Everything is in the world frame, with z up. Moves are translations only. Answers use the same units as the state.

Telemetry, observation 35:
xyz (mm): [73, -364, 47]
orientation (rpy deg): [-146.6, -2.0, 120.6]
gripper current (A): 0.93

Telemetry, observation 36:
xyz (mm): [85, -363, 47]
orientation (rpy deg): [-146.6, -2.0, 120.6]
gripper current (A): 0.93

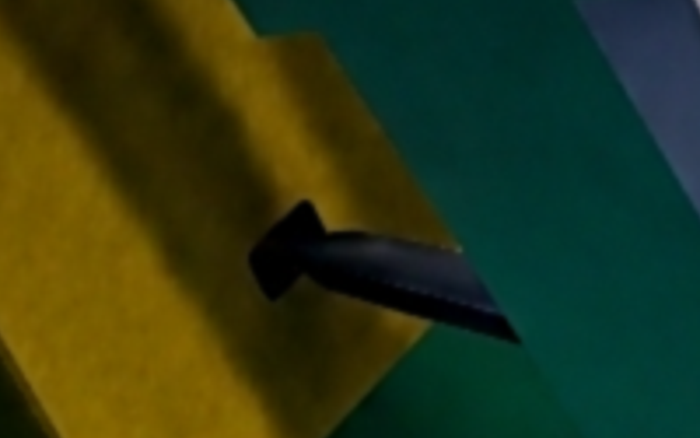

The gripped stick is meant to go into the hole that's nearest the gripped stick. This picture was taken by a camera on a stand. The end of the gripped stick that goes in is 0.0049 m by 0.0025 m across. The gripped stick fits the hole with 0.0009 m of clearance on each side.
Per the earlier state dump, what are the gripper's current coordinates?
[85, -363, 47]

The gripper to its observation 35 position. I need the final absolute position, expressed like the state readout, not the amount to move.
[73, -364, 47]

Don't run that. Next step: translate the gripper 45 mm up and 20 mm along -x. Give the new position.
[65, -363, 92]
